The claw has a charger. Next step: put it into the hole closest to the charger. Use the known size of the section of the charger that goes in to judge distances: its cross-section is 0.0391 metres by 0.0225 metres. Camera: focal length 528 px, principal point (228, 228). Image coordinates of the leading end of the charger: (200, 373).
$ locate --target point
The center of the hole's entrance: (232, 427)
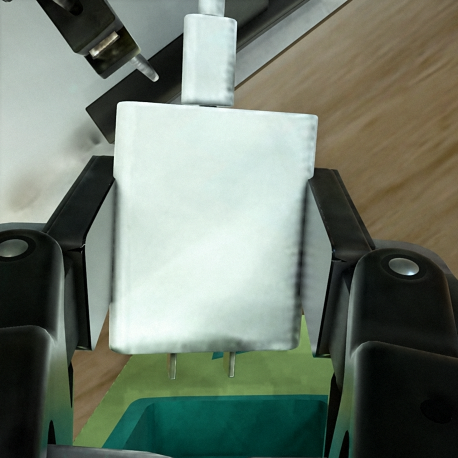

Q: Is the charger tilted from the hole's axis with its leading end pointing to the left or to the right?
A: Left
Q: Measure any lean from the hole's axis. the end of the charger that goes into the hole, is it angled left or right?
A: left
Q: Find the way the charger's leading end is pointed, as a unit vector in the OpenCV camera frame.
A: [-0.05, 0.99, 0.13]
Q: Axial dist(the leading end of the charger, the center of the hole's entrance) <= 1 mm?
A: No
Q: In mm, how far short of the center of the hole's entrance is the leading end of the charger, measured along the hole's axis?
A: 10.5 mm
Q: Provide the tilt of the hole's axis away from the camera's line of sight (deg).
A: 63 deg
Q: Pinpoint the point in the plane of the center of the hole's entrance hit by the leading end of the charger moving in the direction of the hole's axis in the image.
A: (202, 419)
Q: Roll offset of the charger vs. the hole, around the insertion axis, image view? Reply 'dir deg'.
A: ccw 16
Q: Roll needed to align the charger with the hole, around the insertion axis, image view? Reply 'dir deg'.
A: cw 16
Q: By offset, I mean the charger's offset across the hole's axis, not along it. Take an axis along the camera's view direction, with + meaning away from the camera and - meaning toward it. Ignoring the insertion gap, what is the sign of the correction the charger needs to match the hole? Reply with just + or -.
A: -
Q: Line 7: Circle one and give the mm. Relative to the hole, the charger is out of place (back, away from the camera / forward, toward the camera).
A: Back, away from the camera, 4.2 mm
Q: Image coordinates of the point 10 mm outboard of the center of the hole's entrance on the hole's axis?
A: (230, 382)
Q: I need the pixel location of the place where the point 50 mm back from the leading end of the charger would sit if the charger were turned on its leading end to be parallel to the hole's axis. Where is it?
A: (187, 141)
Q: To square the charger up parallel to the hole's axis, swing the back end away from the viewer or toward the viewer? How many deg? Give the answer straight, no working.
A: Away, 1 deg
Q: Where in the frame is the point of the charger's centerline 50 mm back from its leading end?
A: (211, 141)
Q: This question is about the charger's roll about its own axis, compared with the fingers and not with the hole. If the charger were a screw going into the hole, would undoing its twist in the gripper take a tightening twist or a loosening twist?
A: It would take a tightening twist of 12 degrees.
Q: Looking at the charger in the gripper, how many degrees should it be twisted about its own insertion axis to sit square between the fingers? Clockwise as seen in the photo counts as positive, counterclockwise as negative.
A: 12°
